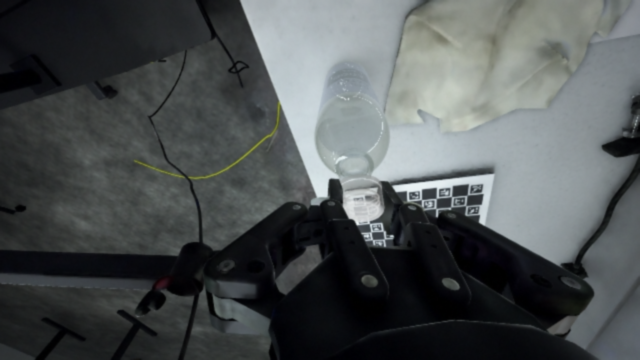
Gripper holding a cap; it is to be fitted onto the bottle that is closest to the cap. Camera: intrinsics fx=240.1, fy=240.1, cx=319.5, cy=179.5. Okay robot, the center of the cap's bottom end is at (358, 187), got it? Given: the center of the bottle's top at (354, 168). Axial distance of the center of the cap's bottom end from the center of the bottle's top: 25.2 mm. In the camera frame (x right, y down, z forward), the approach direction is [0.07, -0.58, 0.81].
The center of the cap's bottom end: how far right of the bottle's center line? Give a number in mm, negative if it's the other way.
2.1
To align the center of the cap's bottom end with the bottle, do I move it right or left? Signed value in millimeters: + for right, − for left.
-2.1
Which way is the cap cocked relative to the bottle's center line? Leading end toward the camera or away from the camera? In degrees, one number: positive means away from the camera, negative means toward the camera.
-18
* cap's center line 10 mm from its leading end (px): (359, 200)
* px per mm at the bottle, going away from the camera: 1.1
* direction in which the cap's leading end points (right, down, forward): [0.03, -0.80, 0.60]
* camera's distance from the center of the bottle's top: 19.0 cm
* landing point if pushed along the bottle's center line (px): (356, 168)
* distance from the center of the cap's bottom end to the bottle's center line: 2.1 mm
